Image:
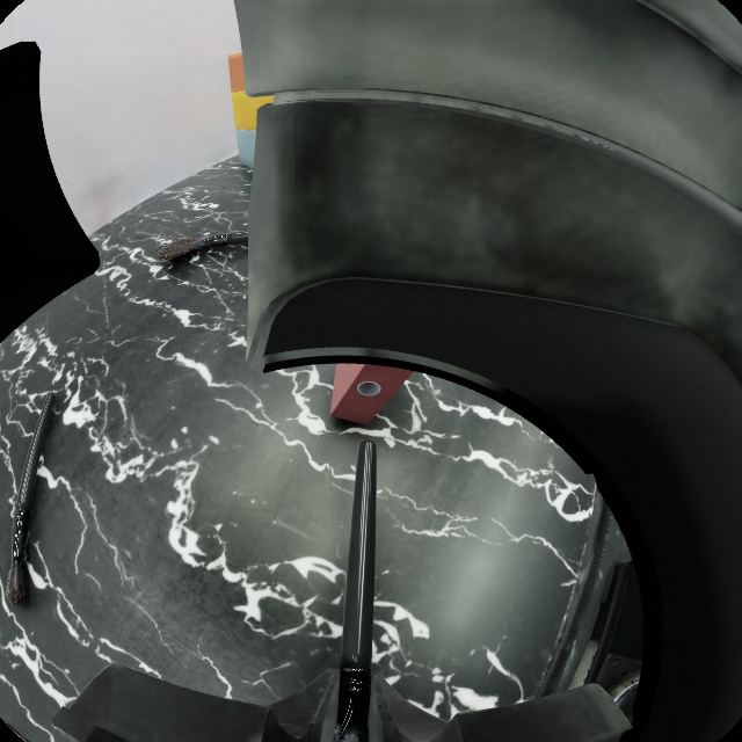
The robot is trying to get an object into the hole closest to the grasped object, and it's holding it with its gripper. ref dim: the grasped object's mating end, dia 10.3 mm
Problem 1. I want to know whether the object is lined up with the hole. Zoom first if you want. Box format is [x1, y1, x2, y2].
[280, 300, 450, 470]
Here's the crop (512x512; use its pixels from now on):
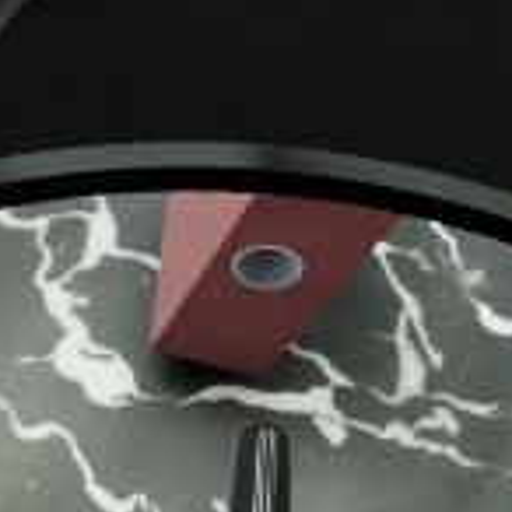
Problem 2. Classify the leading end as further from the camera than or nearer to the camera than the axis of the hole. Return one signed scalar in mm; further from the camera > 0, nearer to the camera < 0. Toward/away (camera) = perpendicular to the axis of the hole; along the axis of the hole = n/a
5.0
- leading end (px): [264, 423]
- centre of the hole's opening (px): [267, 267]
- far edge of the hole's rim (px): [266, 286]
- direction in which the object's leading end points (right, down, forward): [0.04, -0.77, 0.63]
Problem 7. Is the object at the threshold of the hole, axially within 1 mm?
no
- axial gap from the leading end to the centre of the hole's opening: 28.0 mm
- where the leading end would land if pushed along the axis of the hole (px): [270, 284]
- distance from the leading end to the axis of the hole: 5.0 mm
